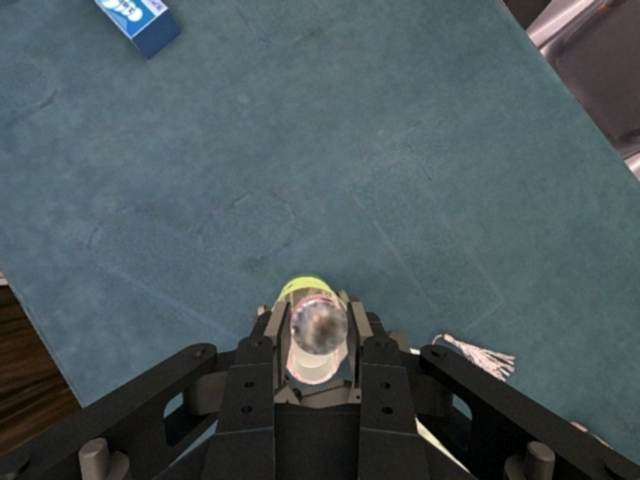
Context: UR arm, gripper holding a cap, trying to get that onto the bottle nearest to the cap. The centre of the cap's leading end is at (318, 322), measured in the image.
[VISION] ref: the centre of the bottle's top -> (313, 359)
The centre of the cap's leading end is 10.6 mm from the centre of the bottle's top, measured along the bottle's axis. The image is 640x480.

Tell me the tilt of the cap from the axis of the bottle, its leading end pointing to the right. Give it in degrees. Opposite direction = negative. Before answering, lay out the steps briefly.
Leading end at (318, 322)
10 mm back along its center line: (318, 327)
If it were straight, that would be at (318, 326)
The difference has a component of 0.1 px to the left
At about 2.13 px/mm, that's 0.1 / 2.13 = 0.0 mm
Its rear end leans asin(0.0 / 10) = 0° that way
Answer: 0
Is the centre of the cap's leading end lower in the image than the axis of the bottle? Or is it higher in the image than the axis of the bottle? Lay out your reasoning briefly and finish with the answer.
Leading end at (318, 322), bottle at (313, 359)
Gap along the axis ≈ 10.6 mm
Pushed straight on, it lands at (318, 318)
Its miss has a component of 40.9 px toward the top of the picture
Scale that way ≈ 1.92 px/mm
Offset = 40.9 / 1.92 = 21.3 mm
Answer: Higher
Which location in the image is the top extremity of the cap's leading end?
(318, 294)
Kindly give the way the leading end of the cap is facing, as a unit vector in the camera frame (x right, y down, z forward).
[0.01, 0.00, 1.00]
